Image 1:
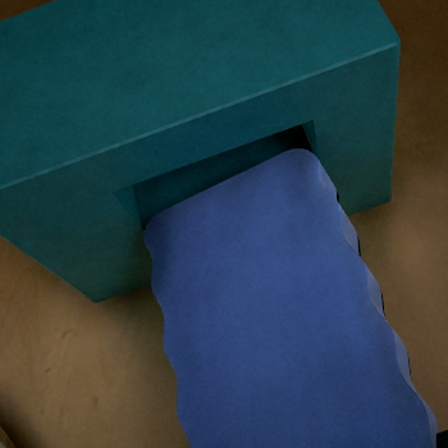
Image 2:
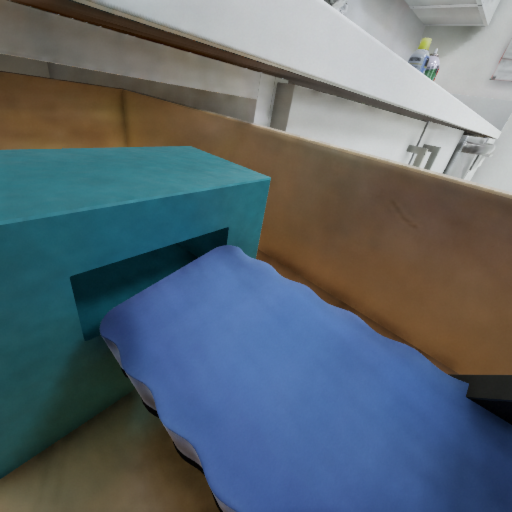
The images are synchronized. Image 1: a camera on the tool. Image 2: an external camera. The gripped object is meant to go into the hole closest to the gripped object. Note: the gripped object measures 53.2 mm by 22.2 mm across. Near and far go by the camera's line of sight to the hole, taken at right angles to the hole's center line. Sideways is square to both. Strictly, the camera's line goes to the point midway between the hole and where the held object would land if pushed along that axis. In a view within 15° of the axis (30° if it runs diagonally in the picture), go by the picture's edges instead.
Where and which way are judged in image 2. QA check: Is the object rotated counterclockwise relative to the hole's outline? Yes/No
Yes

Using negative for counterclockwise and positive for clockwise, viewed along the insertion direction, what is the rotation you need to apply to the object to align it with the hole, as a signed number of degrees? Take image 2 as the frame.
+11°

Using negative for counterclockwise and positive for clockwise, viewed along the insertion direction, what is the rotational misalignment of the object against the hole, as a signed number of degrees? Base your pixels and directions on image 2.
-11°

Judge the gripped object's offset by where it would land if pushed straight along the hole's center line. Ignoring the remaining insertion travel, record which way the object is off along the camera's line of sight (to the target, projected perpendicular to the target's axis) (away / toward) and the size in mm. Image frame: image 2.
Away, 8.0 mm

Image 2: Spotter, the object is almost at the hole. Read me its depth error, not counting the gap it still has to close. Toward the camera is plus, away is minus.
-8.0 mm

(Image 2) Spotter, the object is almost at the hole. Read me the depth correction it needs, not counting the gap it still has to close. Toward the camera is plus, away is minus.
+8.0 mm

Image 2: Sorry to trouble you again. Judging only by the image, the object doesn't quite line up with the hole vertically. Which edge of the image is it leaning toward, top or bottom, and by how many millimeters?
Bottom, 3.2 mm

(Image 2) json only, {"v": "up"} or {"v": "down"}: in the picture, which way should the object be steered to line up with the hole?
{"v": "up"}

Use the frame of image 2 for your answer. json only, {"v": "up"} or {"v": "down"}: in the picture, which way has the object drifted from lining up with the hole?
{"v": "down"}
